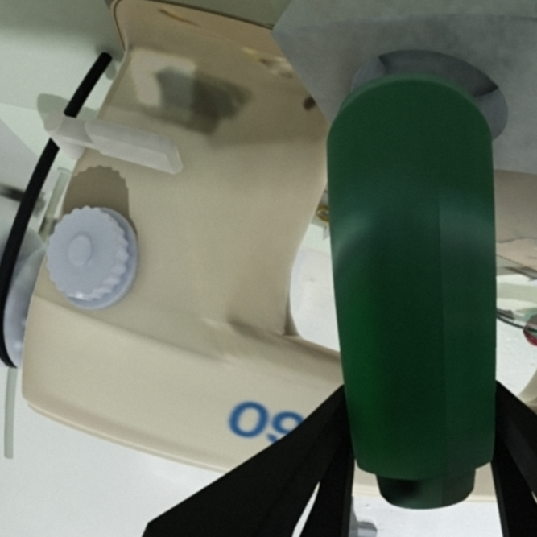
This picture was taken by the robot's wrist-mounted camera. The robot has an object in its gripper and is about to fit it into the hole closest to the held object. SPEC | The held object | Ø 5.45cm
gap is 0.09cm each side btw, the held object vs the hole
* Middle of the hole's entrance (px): (428, 107)
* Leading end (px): (408, 120)
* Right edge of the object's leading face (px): (475, 126)
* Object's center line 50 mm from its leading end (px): (413, 256)
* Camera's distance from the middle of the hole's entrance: 14.1 cm
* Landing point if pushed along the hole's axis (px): (412, 105)

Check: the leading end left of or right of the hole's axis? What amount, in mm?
Left, 5 mm

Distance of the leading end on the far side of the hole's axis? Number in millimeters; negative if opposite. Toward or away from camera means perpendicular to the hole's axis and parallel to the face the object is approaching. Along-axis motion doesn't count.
1

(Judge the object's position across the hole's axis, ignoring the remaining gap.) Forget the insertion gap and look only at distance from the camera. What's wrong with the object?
Too far from the camera.

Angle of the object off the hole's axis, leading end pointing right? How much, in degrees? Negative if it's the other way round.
-15
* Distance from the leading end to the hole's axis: 5 mm
